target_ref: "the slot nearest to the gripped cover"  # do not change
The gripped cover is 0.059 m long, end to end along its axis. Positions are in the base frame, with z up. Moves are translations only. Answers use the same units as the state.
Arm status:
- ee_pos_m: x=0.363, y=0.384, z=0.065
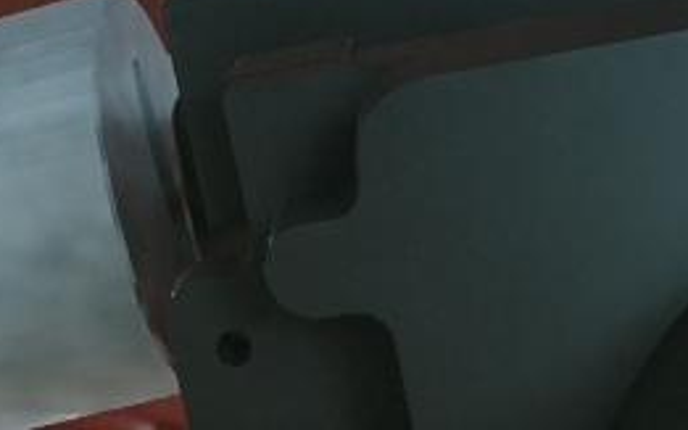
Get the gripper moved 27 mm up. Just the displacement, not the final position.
x=0.000, y=0.000, z=0.027
